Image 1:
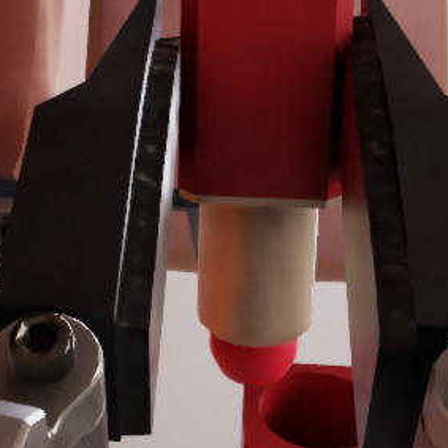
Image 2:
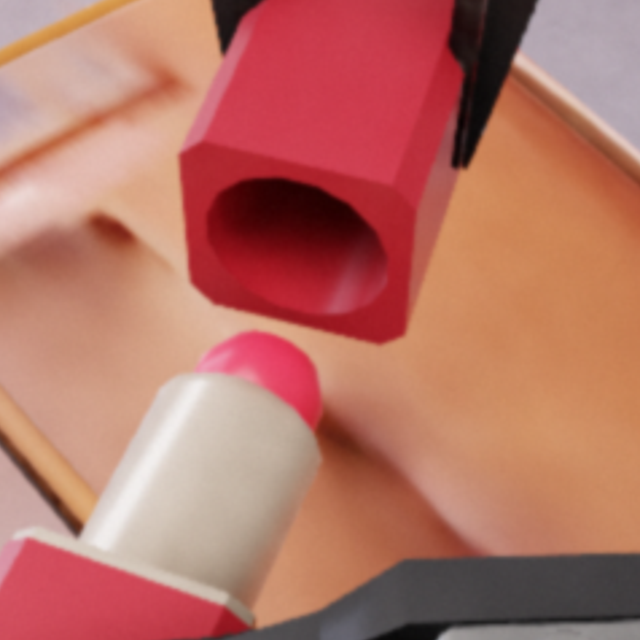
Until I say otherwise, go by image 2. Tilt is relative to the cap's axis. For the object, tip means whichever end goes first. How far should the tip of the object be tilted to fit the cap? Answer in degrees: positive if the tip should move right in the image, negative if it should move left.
-5°
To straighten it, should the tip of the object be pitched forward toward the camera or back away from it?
The tip should be pitched back away from the camera.
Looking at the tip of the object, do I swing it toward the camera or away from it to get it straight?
Away
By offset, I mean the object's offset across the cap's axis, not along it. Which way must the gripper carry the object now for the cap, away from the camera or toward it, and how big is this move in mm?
Toward the camera, 9.1 mm.
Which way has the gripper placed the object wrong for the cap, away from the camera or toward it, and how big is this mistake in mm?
Away from the camera, 9.1 mm.
